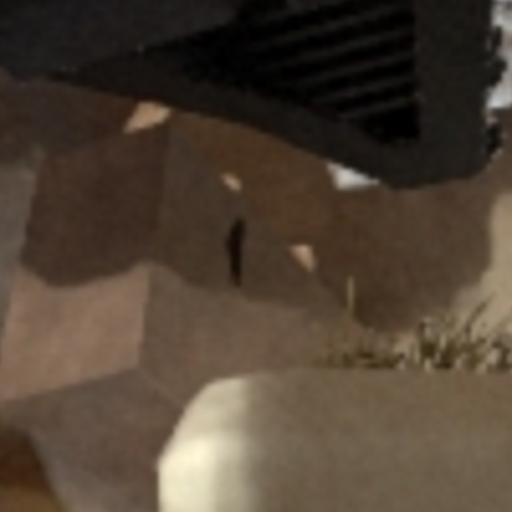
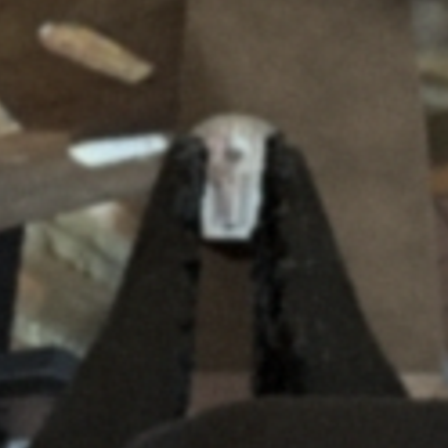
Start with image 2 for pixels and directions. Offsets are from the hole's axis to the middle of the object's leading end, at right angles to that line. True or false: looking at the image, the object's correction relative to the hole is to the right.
True

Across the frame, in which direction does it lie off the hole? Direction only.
left

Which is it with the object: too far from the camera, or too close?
Too close to the camera, 9.4 mm.

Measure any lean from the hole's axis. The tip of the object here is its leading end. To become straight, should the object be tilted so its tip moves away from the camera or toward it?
It should be tilted so its tip moves away from the camera.
